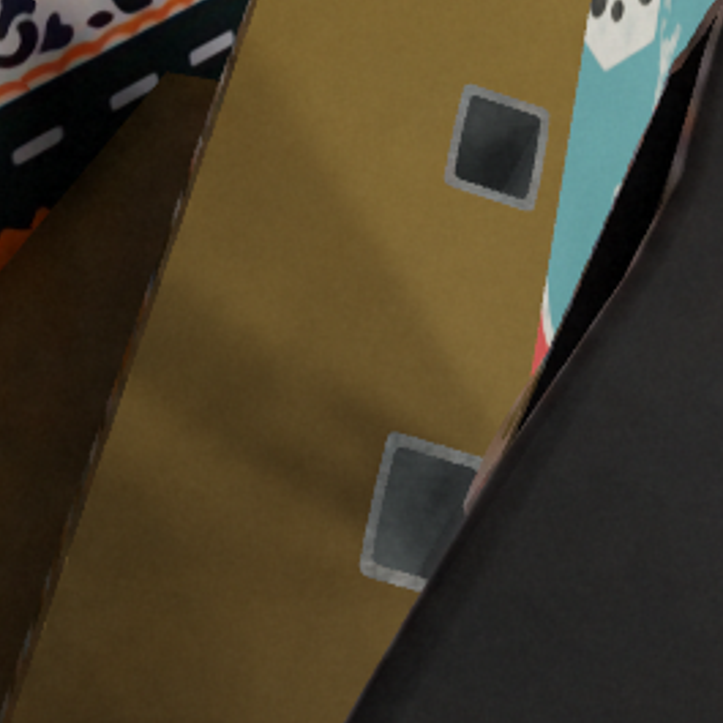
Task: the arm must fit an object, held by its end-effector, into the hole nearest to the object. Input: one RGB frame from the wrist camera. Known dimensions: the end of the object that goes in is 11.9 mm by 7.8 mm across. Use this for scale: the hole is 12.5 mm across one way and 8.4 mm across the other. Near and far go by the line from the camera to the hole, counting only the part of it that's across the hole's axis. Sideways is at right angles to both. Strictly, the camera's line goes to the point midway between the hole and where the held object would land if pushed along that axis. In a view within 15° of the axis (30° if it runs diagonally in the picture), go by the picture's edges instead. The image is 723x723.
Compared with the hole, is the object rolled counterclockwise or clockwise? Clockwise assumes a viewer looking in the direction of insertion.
clockwise

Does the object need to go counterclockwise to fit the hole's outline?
Yes

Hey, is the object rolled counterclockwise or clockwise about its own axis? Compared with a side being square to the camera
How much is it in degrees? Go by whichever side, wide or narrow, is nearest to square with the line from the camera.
9° counterclockwise
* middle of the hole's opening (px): (426, 515)
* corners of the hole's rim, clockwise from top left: (394, 444), (480, 470), (460, 588), (369, 562)
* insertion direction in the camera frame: [-0.37, 0.69, 0.63]

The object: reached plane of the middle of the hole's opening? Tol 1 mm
no
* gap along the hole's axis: 6 mm
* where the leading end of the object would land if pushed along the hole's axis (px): (488, 534)
